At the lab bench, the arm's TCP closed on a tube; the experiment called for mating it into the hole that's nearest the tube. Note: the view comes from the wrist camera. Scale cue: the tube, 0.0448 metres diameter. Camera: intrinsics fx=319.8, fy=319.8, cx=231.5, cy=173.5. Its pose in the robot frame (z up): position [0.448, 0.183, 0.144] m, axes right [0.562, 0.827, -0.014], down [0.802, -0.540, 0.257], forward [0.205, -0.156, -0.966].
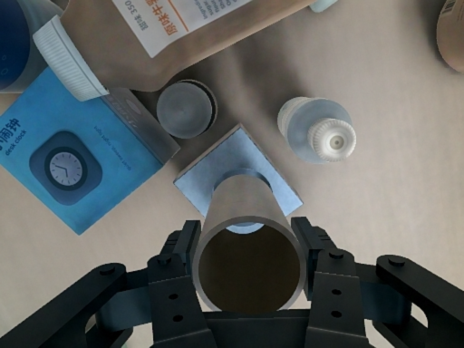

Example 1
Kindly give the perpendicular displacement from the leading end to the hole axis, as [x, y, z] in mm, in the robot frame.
[-0.9, 0.2, 0.0]
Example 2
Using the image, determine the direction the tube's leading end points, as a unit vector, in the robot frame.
[0.08, -0.06, -1.00]
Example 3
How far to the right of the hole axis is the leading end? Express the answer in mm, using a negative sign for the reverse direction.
0.3
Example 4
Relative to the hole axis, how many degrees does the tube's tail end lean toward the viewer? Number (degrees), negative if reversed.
6
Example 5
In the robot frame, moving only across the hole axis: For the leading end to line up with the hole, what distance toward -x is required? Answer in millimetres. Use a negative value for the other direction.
0.9
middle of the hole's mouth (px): (242, 198)
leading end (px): (242, 206)
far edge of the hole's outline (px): (243, 226)
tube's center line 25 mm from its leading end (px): (244, 216)
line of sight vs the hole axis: 19 degrees
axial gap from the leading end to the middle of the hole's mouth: 14.9 mm
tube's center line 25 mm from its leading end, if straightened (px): (243, 220)
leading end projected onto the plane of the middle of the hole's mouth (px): (242, 199)
